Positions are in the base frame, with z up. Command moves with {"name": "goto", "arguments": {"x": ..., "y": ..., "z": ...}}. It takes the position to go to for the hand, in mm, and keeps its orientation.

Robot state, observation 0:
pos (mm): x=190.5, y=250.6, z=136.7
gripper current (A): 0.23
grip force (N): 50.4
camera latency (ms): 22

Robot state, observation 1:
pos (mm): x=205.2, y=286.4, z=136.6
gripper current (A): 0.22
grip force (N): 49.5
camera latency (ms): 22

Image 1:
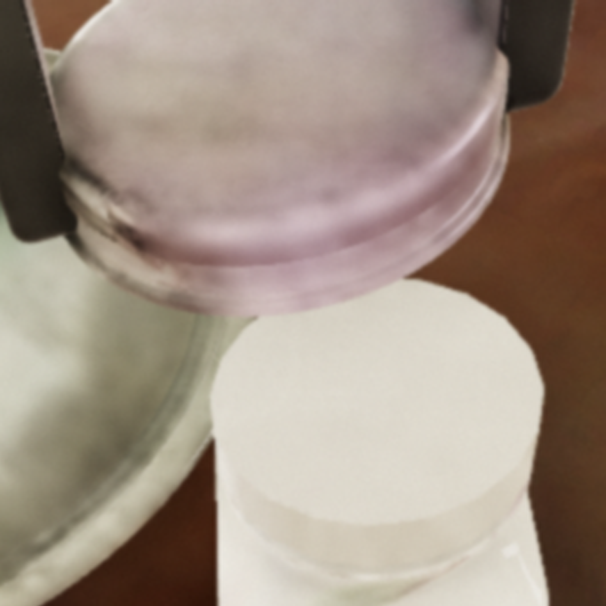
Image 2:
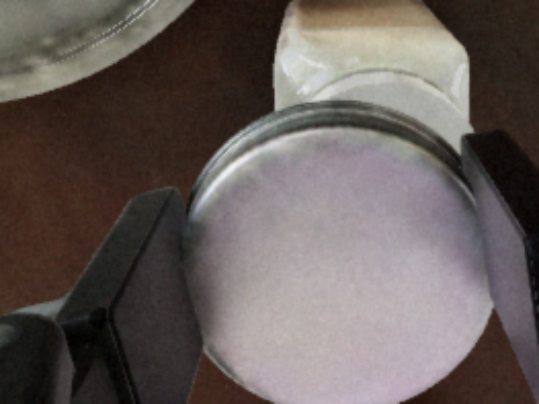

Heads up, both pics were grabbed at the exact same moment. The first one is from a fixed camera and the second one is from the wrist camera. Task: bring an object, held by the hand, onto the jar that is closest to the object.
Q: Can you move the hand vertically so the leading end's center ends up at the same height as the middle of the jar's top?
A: {"name": "goto", "arguments": {"x": 205.2, "y": 286.4, "z": 103.8}}
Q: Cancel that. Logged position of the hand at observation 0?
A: x=190.5, y=250.6, z=136.7
